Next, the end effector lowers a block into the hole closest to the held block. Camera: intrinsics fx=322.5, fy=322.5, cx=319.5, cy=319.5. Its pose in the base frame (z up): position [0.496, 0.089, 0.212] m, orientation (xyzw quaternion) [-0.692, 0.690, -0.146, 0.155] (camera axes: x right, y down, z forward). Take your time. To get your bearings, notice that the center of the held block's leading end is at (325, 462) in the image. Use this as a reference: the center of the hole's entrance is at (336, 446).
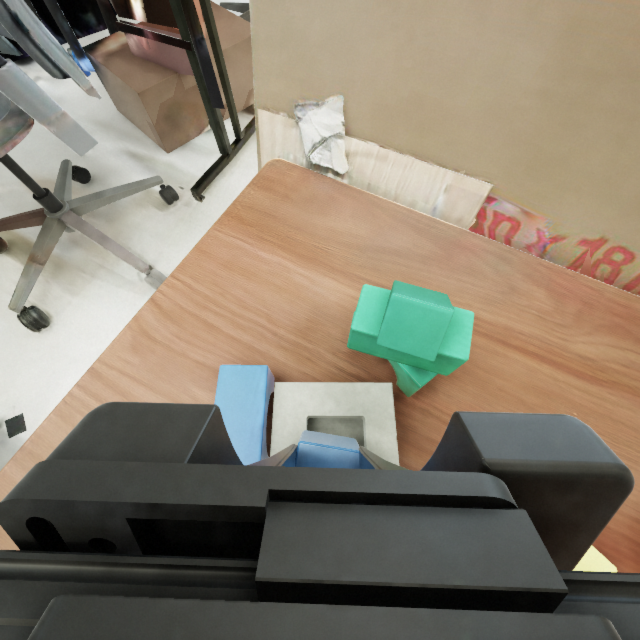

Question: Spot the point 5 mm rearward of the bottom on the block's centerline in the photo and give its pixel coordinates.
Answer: (325, 464)

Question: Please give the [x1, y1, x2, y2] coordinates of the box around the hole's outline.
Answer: [304, 415, 368, 480]

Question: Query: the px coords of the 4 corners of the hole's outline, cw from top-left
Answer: (306, 415), (365, 415), (368, 480), (304, 480)

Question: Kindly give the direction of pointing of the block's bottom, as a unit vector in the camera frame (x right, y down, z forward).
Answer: [0.02, 0.16, 0.99]

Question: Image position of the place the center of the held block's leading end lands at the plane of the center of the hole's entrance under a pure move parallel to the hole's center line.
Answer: (325, 462)

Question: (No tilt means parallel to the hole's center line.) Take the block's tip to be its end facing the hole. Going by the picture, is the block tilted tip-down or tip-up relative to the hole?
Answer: tip-up

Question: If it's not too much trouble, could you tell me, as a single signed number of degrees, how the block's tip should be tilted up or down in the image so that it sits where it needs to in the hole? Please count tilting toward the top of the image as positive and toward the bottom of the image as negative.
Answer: -15°

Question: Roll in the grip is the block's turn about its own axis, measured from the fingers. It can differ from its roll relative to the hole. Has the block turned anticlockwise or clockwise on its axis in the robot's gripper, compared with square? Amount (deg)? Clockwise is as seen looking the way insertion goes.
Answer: Clockwise, 8°

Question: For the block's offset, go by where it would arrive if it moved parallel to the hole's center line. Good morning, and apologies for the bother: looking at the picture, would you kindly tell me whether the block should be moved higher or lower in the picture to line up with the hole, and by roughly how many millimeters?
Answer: Higher, by 8 mm

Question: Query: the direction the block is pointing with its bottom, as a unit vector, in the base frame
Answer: [0.26, 0.00, -0.96]

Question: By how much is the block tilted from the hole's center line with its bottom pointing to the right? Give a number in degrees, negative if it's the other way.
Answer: 0

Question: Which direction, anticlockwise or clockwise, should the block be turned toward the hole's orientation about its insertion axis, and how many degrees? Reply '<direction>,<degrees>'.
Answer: anticlockwise,9

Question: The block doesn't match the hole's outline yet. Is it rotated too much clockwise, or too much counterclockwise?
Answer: It's rotated too much clockwise.

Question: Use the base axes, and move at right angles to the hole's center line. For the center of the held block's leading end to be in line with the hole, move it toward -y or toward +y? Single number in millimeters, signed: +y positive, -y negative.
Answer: -6

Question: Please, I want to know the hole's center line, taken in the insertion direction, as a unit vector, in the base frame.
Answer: [0.00, 0.00, -1.00]

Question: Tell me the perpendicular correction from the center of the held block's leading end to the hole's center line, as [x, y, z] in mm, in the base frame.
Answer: [7.7, -5.8, 0.0]

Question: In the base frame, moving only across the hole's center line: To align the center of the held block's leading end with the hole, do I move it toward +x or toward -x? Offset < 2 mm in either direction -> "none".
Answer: +x
